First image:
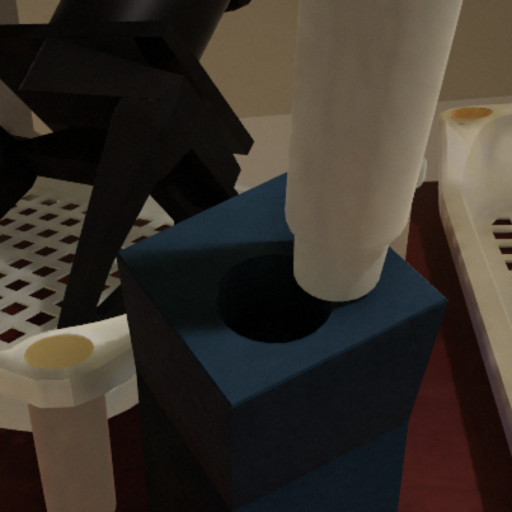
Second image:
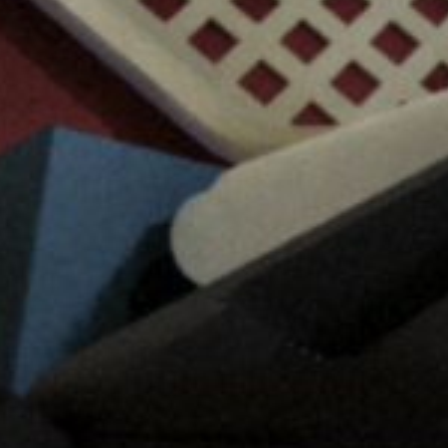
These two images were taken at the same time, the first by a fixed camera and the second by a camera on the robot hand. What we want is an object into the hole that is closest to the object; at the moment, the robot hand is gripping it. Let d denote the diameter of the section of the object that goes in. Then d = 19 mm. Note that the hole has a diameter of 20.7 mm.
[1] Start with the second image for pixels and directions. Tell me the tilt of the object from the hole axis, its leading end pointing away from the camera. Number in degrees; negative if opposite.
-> -1

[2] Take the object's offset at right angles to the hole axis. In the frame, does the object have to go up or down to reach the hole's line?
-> It has to go down in the frame.

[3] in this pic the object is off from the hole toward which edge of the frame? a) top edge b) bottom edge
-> a

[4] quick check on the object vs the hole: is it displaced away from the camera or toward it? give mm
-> away from the camera, 6.2 mm

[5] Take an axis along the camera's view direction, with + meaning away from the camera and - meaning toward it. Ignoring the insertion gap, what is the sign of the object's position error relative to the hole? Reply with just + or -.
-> +

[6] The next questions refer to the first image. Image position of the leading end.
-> (336, 269)

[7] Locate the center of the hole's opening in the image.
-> (273, 297)

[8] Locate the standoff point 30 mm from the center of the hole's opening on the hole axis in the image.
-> (280, 169)

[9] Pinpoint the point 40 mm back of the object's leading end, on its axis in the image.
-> (365, 80)

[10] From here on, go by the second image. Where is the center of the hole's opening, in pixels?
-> (191, 316)

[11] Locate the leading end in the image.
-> (214, 240)

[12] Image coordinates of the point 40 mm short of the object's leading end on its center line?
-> (356, 201)

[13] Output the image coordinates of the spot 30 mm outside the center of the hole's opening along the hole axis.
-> (289, 296)

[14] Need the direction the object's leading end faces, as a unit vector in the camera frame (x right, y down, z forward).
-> [-0.47, 0.13, 0.87]

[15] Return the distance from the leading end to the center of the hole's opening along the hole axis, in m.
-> 0.0013 m

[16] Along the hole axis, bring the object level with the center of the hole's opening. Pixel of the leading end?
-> (210, 241)

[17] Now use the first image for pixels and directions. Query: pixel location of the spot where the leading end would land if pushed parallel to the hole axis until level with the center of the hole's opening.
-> (335, 274)

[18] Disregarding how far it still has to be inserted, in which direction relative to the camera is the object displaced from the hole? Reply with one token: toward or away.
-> away

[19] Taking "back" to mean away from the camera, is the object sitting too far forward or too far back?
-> too far back
